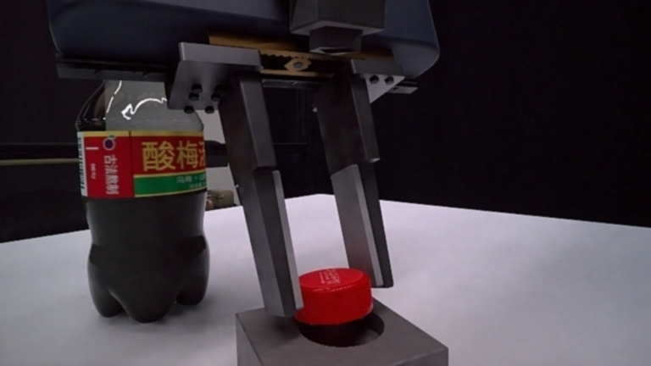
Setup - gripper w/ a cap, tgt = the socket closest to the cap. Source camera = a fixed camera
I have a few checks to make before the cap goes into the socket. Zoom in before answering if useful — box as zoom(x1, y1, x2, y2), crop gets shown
zoom(250, 156, 460, 366)
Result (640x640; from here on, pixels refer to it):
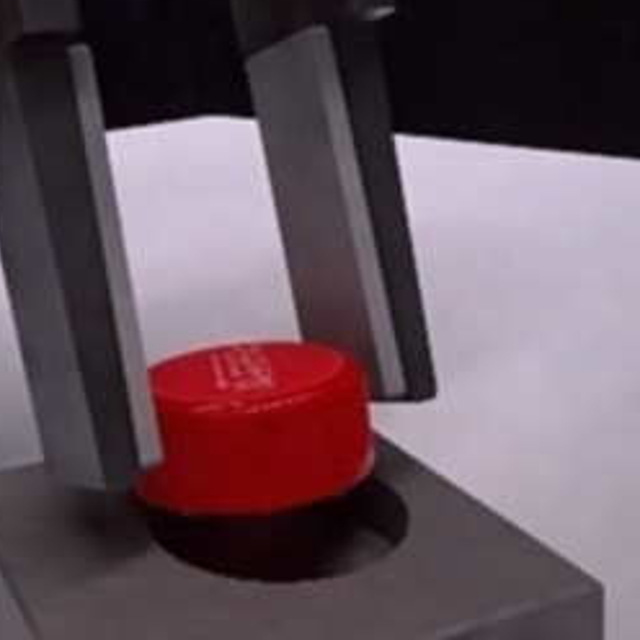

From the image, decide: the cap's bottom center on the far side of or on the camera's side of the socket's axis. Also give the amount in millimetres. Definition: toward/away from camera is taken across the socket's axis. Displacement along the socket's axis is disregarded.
3.3 mm to the far side

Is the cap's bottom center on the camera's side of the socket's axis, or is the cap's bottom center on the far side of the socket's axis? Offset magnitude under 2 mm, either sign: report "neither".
far side

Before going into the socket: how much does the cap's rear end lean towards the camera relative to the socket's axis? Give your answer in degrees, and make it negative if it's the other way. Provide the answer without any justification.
-4.6

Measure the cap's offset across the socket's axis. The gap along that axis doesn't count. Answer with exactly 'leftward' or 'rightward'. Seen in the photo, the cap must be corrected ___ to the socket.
rightward

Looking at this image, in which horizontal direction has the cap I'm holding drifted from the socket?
To the left.

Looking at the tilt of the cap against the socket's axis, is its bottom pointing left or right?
right

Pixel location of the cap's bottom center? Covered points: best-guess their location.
(253, 469)

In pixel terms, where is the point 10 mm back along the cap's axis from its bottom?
(245, 389)

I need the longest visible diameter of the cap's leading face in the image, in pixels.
242

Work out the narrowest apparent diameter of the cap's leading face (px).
87

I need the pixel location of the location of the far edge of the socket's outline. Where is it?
(275, 455)

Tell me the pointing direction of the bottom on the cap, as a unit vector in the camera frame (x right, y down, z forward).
[0.10, 0.99, 0.02]

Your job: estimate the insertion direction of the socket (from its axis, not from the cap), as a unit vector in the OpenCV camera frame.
[0.02, 0.99, 0.10]

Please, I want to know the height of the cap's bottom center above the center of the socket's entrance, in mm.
3.9

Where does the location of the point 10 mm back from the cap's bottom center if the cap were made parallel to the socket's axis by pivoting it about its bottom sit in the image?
(252, 390)

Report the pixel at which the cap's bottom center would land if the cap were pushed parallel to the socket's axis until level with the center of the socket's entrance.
(253, 499)
